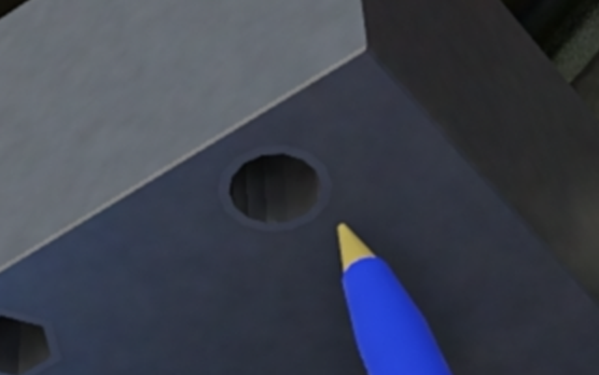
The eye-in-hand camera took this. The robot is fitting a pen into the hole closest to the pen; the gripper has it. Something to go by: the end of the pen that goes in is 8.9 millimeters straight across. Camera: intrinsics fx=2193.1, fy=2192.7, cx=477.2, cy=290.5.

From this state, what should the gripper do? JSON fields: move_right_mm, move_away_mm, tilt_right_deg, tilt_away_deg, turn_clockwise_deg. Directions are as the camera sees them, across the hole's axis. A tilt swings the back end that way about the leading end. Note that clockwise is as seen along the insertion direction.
{"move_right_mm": -8.0, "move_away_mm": 1.7, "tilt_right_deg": -11, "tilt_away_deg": 4, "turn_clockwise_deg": 0}
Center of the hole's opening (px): (275, 188)
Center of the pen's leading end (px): (342, 227)
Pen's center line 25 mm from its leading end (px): (398, 353)
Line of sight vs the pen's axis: 40°
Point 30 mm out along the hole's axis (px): (287, 354)
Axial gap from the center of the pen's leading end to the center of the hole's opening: 10.3 mm
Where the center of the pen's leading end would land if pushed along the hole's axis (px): (336, 173)
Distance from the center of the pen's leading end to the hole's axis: 8.1 mm
